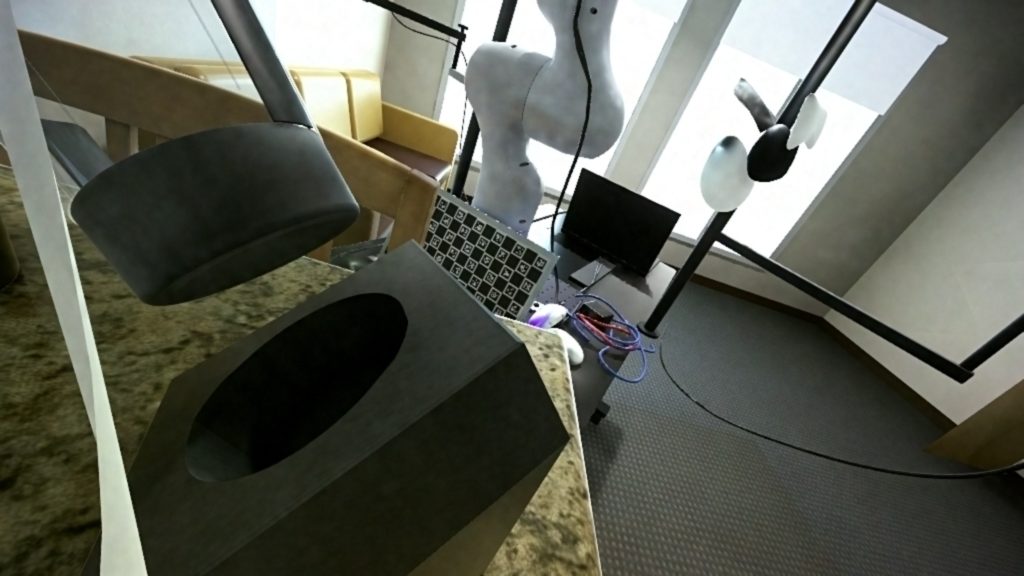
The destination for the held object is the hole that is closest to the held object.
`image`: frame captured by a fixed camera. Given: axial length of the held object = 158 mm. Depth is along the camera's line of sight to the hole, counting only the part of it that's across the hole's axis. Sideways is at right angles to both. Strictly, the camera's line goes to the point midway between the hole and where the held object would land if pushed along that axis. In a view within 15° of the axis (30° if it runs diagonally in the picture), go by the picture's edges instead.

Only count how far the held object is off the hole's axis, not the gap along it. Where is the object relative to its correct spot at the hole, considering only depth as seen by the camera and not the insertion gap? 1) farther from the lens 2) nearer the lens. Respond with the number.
1

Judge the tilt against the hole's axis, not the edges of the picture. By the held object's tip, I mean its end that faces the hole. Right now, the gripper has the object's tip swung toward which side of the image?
Left

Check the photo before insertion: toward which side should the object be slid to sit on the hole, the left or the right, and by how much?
The left, 16 mm

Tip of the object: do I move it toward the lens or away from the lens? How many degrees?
Away from the lens, 22°
